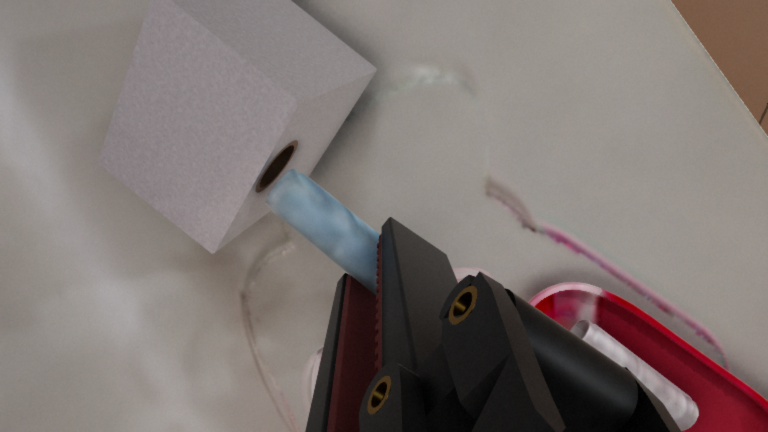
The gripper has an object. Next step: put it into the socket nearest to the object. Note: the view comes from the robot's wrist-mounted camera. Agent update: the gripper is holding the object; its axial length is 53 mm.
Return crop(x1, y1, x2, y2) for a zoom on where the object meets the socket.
crop(170, 80, 400, 310)
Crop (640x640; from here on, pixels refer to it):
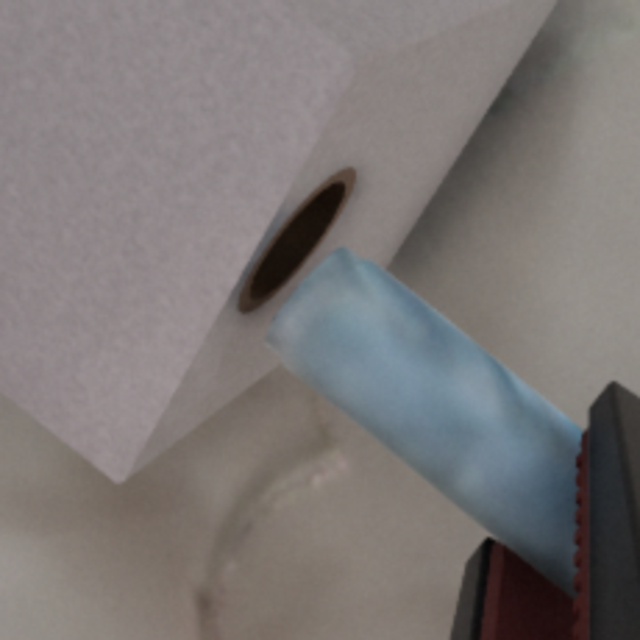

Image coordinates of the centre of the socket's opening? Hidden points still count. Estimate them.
(297, 241)

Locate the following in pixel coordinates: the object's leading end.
(301, 291)

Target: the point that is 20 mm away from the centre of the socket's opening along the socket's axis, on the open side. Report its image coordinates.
(436, 351)

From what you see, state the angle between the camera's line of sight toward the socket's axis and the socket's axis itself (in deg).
77

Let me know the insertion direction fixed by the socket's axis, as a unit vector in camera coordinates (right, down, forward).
[-0.78, -0.62, 0.00]

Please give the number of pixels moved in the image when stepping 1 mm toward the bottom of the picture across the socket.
8.9

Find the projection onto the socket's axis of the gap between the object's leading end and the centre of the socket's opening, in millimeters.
4.1

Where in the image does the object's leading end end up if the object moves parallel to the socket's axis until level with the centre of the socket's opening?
(272, 269)

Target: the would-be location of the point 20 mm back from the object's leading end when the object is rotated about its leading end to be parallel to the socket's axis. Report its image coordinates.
(441, 402)
